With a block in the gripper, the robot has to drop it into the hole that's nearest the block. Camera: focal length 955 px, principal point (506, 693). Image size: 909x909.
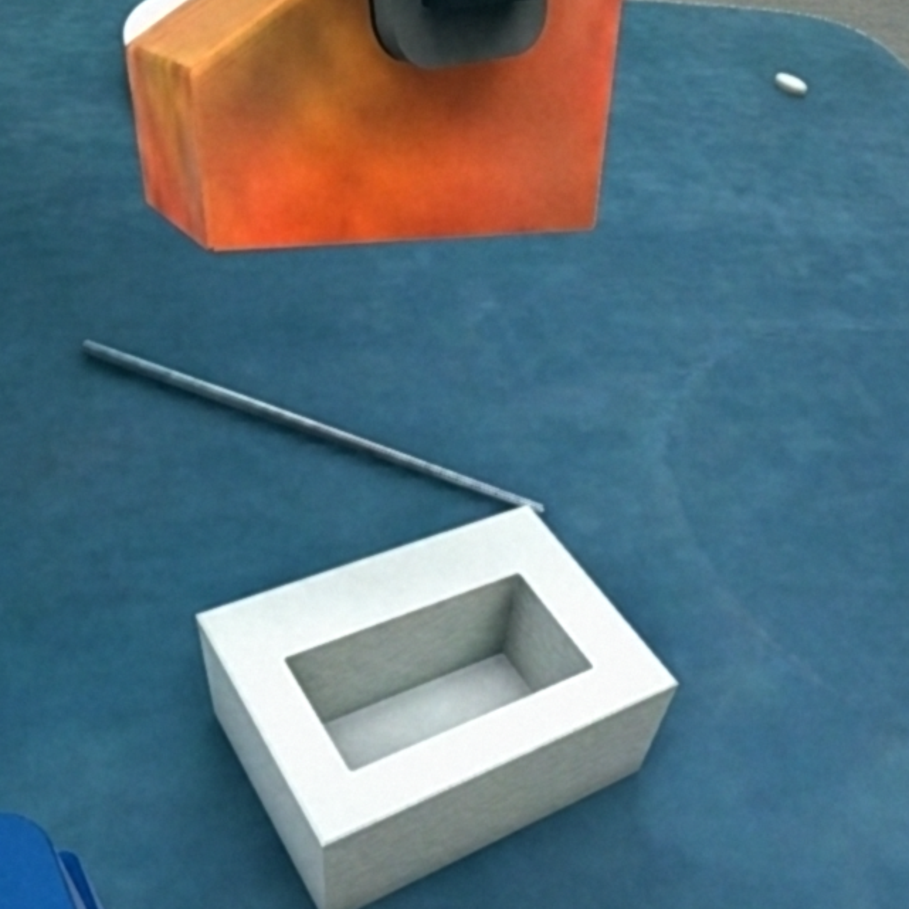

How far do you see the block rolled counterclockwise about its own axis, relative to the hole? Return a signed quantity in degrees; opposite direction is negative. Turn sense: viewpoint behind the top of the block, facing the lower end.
-2.3
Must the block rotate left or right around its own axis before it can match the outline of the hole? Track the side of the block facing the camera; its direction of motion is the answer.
Right
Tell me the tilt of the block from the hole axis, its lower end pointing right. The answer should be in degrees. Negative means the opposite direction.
2.9
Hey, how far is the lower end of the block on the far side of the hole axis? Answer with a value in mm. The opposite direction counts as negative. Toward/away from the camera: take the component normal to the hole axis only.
3.6
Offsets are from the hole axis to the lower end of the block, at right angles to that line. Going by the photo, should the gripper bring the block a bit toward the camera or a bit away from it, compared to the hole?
A bit toward the camera, 3.6 mm.
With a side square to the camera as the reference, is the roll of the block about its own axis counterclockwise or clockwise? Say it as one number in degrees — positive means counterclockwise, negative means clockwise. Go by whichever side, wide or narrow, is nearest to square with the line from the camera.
24.9
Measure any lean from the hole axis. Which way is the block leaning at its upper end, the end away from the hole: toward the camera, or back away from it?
Back away from it
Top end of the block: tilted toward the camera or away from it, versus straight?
Away
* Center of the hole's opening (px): (442, 663)
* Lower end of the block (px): (376, 215)
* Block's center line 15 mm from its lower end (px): (375, 101)
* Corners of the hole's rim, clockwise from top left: (282, 658), (519, 572), (594, 667), (350, 772)
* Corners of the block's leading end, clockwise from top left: (145, 200), (497, 189), (596, 228), (208, 250)
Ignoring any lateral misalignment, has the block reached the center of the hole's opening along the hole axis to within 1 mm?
No
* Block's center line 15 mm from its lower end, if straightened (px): (379, 110)
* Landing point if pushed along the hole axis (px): (366, 645)
